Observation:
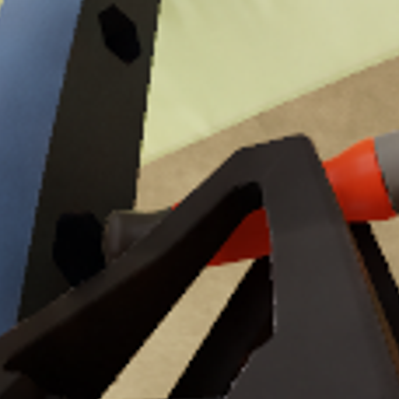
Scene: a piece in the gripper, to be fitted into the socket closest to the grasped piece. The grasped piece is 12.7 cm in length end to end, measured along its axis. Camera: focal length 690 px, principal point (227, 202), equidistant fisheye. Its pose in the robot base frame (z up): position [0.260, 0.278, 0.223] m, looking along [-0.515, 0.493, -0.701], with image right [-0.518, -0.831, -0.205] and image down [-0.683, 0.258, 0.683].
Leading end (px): (118, 255)
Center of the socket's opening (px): (85, 252)
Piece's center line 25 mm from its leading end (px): (235, 221)
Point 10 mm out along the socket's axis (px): (122, 241)
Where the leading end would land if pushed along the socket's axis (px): (89, 263)
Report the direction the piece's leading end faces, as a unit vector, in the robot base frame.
[0.13, 0.98, 0.16]
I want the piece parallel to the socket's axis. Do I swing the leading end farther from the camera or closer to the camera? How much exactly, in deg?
12° farther
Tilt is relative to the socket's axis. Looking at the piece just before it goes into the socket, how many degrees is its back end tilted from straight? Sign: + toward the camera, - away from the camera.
-12°
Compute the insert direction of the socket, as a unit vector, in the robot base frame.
[0.00, 1.00, 0.00]
